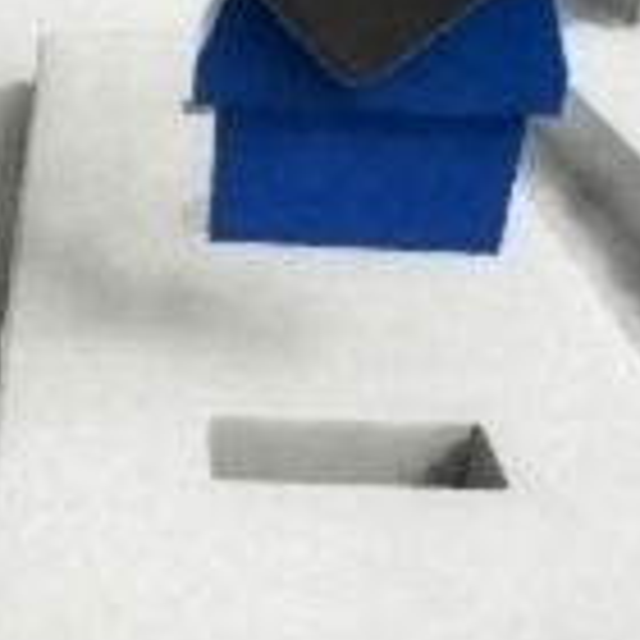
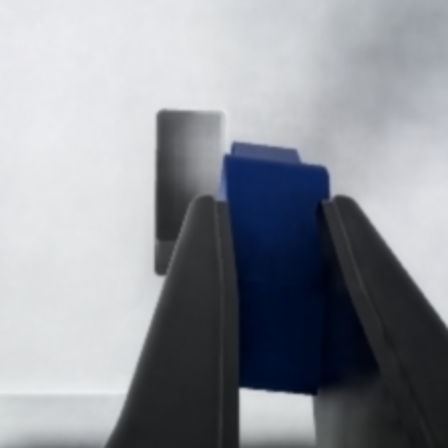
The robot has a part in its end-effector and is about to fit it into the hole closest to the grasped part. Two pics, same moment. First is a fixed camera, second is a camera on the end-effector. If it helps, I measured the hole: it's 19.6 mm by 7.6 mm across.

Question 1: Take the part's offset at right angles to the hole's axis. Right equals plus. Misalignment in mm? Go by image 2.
5.9 mm

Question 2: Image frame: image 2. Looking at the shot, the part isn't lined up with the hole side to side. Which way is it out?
Right

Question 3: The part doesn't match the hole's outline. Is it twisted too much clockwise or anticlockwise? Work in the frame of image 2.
clockwise

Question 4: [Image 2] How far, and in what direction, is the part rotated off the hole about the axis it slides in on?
7 degrees clockwise

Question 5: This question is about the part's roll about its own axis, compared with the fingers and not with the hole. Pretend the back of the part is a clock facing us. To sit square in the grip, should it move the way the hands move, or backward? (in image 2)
It should move backward, 7°.

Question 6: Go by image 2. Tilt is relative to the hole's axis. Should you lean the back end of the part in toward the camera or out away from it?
away

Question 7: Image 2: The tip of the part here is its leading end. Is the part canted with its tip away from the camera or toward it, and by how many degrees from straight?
Tip away from the camera, 2°
